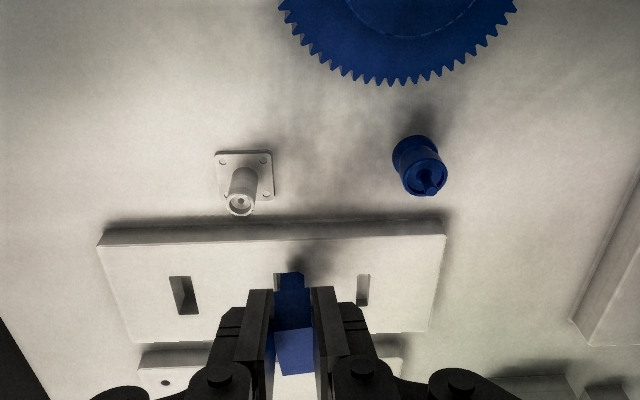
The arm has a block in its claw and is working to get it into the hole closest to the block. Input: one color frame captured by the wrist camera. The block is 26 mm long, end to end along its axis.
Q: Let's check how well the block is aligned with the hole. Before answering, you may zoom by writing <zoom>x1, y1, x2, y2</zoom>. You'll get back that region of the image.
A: <zoom>200, 230, 370, 400</zoom>
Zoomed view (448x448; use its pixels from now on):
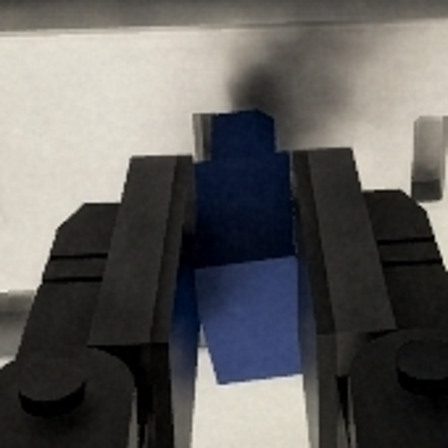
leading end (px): (251, 156)
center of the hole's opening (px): (233, 163)
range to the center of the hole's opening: 16.1 cm
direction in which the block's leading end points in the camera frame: [-0.06, -0.56, 0.83]
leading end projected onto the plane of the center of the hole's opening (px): (251, 137)

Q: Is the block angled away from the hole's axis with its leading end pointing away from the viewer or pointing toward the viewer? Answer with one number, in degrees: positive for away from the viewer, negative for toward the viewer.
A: 0

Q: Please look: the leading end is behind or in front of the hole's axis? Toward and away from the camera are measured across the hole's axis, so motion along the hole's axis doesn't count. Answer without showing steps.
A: in front

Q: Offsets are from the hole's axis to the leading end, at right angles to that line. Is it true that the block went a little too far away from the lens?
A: No
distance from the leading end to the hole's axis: 5 mm
